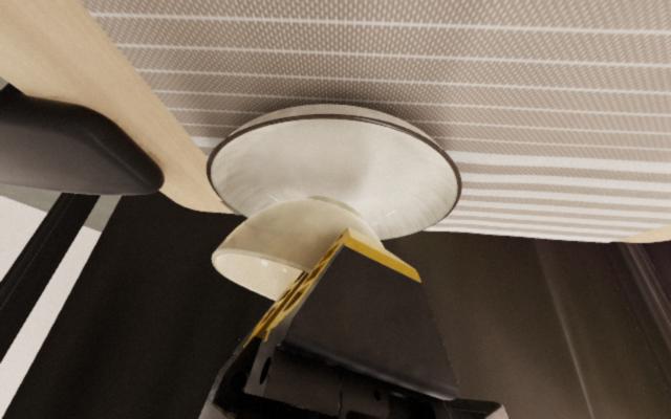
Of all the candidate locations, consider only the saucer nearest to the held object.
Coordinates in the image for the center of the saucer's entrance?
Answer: (332, 204)
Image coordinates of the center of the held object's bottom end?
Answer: (331, 217)
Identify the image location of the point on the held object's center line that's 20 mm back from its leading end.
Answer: (323, 238)
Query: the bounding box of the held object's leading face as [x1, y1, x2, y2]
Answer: [299, 194, 365, 235]
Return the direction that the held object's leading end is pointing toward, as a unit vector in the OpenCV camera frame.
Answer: [0.30, -0.79, 0.53]
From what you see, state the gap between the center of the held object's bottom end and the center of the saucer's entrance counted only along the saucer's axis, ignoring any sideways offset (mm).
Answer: 7
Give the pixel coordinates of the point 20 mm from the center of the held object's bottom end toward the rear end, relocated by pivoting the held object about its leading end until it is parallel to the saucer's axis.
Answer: (329, 240)
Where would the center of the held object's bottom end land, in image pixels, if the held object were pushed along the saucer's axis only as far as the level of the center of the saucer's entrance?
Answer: (332, 209)
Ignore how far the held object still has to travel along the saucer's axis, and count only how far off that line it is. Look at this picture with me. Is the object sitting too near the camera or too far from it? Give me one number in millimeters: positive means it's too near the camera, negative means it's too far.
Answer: -9 mm
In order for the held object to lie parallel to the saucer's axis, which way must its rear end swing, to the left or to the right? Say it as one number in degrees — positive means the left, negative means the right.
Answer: -13
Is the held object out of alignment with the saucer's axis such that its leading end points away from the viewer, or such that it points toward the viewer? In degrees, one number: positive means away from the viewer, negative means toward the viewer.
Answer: +7
